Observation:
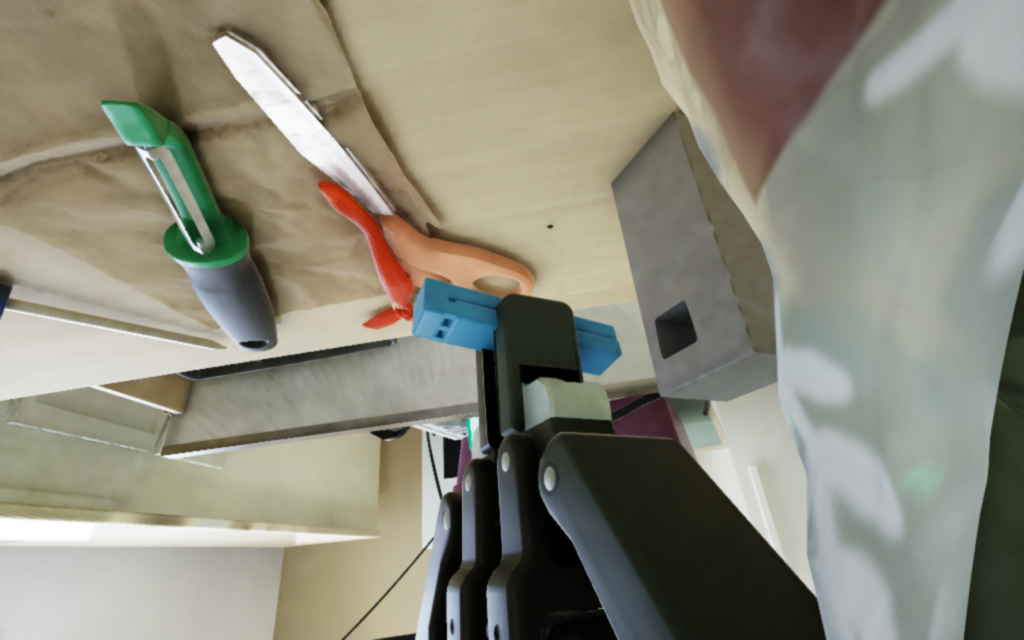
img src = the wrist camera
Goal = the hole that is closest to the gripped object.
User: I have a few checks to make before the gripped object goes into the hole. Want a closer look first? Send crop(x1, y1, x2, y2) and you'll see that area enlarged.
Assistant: crop(570, 250, 770, 450)
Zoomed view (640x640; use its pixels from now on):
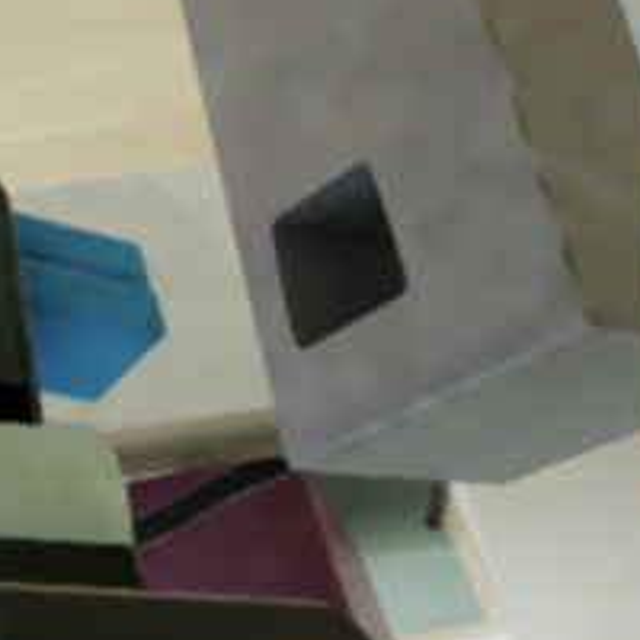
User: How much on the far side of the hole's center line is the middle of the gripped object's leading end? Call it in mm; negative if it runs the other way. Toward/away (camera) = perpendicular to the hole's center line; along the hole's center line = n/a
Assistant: -7.2
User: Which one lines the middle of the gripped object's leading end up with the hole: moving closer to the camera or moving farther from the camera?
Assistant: farther
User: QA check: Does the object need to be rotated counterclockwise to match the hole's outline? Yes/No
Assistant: No
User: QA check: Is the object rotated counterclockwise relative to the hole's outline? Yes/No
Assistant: Yes
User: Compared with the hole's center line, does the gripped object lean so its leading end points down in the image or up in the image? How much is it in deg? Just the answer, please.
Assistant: 5.0° down
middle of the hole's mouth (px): (333, 256)
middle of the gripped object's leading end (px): (125, 324)
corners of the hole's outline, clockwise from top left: (265, 225), (370, 154), (409, 291), (297, 353)
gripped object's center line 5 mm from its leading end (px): (82, 314)
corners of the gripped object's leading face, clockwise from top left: (150, 239), (178, 336), (102, 409), (79, 314)
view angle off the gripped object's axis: 56.2°
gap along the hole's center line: 30.9 mm
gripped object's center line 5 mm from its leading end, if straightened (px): (82, 319)
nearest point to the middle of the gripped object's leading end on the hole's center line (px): (96, 220)
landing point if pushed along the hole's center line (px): (370, 353)
